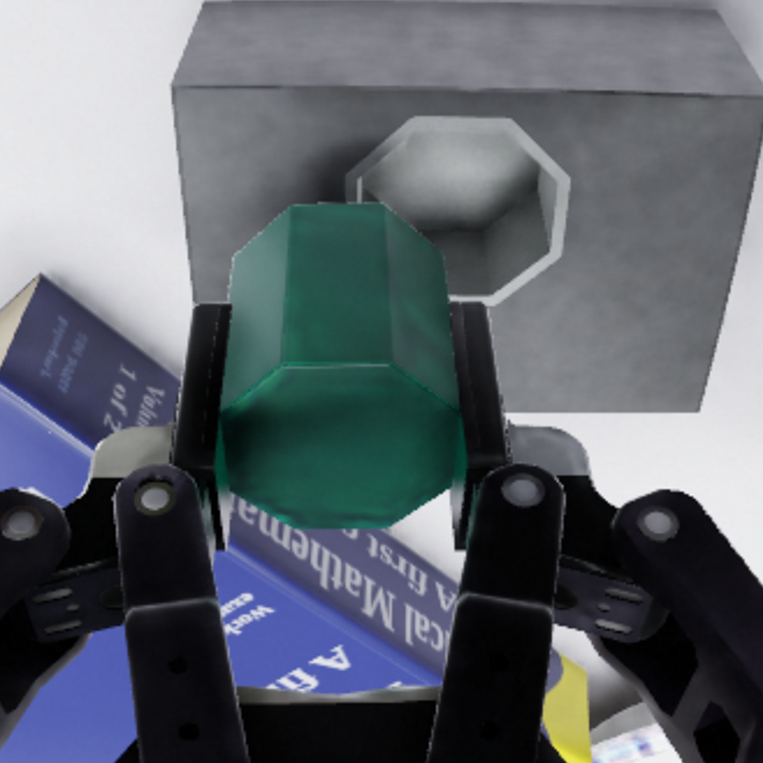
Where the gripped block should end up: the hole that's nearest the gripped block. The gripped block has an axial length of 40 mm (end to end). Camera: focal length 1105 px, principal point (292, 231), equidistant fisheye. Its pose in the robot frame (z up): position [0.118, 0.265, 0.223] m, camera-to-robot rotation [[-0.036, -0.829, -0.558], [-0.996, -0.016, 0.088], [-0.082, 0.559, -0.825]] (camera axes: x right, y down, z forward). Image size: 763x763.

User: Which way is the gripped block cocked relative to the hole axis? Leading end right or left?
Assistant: left
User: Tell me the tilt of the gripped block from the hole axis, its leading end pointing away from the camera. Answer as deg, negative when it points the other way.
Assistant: -2
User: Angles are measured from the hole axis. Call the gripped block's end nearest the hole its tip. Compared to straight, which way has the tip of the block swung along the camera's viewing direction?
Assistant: Toward the camera
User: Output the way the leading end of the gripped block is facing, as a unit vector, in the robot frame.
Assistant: [0.04, 0.06, -1.00]
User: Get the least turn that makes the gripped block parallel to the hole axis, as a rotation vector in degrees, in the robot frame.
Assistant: [-3, 2, 0]
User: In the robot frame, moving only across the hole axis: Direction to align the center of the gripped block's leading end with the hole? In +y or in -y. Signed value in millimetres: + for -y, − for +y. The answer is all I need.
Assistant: +22.1
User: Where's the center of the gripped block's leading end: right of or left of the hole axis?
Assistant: left
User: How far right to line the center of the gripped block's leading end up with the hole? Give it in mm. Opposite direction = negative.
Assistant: +22.1
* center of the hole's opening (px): (457, 216)
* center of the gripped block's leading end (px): (338, 287)
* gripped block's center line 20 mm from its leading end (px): (340, 364)
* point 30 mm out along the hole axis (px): (464, 311)
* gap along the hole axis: 23.0 mm
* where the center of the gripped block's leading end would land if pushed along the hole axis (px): (344, 217)
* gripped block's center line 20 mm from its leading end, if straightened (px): (332, 360)
